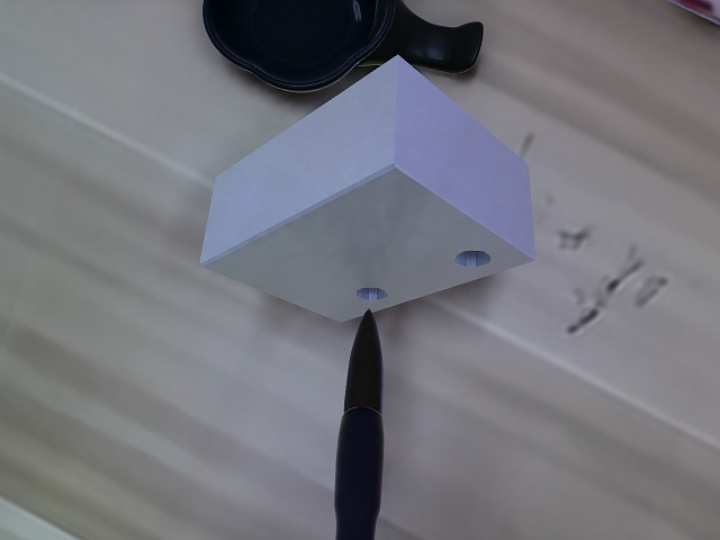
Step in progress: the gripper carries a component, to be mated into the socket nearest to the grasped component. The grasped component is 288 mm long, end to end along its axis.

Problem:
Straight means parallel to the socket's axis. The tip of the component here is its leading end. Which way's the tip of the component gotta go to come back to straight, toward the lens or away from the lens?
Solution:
Toward

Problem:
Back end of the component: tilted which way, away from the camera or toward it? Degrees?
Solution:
Toward the camera, 23.4°
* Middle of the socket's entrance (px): (371, 293)
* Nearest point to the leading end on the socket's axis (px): (370, 309)

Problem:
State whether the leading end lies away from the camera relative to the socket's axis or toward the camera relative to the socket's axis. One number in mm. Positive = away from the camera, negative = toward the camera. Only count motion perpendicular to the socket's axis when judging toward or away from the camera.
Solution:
0
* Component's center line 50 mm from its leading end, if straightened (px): (358, 509)
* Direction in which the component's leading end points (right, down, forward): [0.05, -0.65, 0.76]
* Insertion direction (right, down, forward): [0.05, -0.90, 0.44]
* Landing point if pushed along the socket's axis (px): (369, 293)
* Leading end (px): (369, 309)
